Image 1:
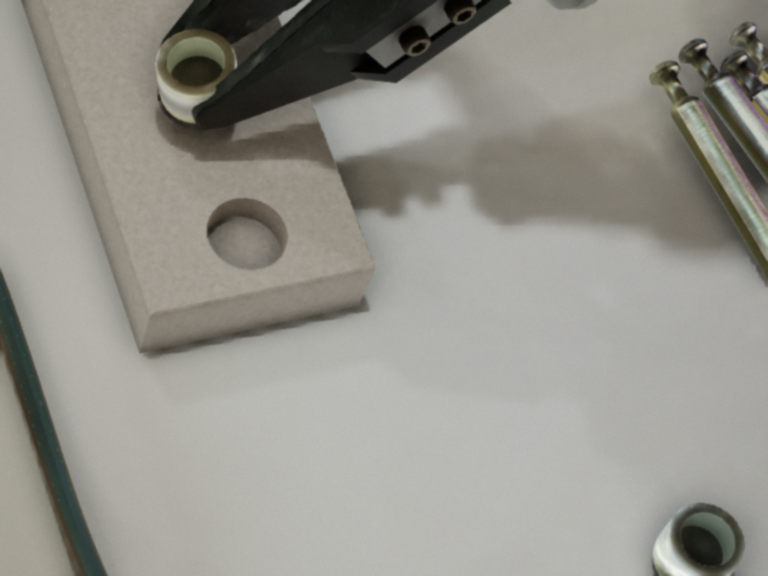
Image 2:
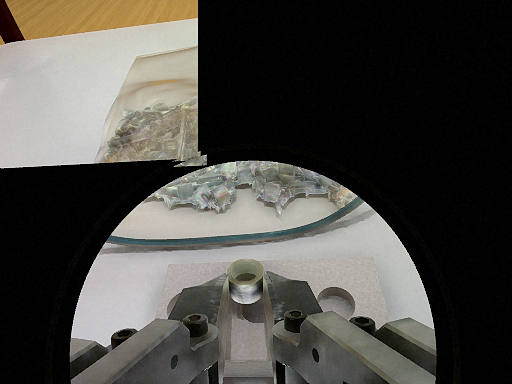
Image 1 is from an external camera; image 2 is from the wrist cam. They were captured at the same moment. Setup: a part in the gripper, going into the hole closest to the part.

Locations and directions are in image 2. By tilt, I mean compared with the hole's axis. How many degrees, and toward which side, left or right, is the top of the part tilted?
4 degrees, right
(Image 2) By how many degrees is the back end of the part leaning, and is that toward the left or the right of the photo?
4°, toward the right.
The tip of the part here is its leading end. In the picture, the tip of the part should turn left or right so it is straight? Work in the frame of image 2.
right
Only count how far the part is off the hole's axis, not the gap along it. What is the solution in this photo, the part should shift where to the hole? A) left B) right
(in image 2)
B
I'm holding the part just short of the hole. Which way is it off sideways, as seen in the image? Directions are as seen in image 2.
Left.
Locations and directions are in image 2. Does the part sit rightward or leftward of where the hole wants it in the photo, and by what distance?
Leftward, 3 mm
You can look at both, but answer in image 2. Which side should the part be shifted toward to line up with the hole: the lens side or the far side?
the lens side
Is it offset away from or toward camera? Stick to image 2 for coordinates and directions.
Away
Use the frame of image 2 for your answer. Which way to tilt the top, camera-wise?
Toward the camera.
